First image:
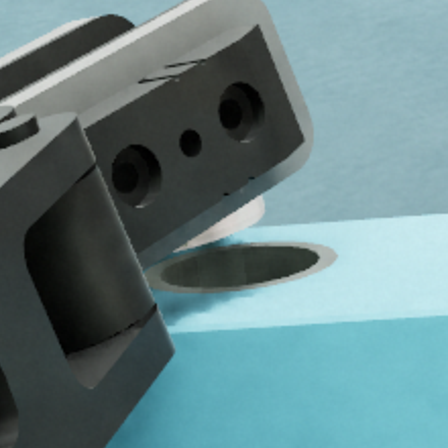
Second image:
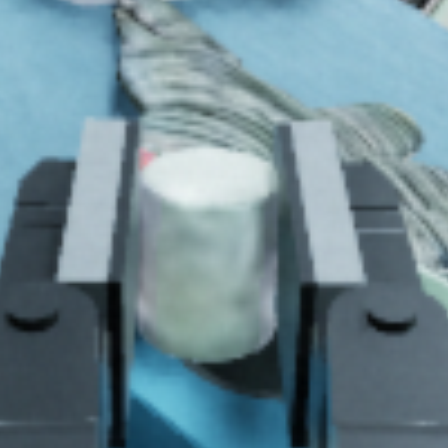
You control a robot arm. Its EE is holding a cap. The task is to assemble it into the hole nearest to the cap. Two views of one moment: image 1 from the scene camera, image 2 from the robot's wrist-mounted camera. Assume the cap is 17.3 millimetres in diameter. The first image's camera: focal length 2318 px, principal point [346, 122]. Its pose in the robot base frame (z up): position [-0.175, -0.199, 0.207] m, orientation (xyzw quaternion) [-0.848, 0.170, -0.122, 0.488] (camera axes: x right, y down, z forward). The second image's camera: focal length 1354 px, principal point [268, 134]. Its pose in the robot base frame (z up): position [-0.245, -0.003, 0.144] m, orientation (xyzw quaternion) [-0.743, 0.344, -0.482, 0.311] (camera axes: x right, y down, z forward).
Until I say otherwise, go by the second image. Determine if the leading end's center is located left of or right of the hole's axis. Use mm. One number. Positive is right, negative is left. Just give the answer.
-7.5
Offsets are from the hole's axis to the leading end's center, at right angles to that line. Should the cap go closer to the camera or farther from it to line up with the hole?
Farther
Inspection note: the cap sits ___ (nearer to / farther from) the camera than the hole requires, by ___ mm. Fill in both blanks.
Nearer to, 0.7 mm
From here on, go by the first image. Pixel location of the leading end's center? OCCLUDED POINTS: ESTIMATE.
[194, 236]
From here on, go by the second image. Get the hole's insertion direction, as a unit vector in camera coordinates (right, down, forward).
[-0.18, 0.95, 0.27]
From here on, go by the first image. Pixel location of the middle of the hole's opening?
[239, 266]
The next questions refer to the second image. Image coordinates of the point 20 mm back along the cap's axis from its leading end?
[210, 184]
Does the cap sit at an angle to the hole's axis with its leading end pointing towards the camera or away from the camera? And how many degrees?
Away, 6 deg
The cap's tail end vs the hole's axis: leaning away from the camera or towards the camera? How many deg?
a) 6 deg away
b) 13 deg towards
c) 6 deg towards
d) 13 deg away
c
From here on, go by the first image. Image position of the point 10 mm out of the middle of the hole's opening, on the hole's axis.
[229, 180]
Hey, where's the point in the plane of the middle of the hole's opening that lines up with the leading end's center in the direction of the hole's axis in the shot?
[197, 259]
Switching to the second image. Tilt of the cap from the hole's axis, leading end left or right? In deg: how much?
Right, 8 deg
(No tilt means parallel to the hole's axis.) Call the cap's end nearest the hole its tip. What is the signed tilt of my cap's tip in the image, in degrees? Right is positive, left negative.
8°
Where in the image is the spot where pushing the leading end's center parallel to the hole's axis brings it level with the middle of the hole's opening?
[203, 349]
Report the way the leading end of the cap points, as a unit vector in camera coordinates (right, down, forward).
[-0.04, 0.93, 0.36]
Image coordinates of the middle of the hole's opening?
[261, 358]
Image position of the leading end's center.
[206, 329]
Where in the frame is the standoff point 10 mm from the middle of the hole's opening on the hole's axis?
[275, 286]
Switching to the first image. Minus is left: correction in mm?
4.7 mm
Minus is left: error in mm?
-4.7 mm
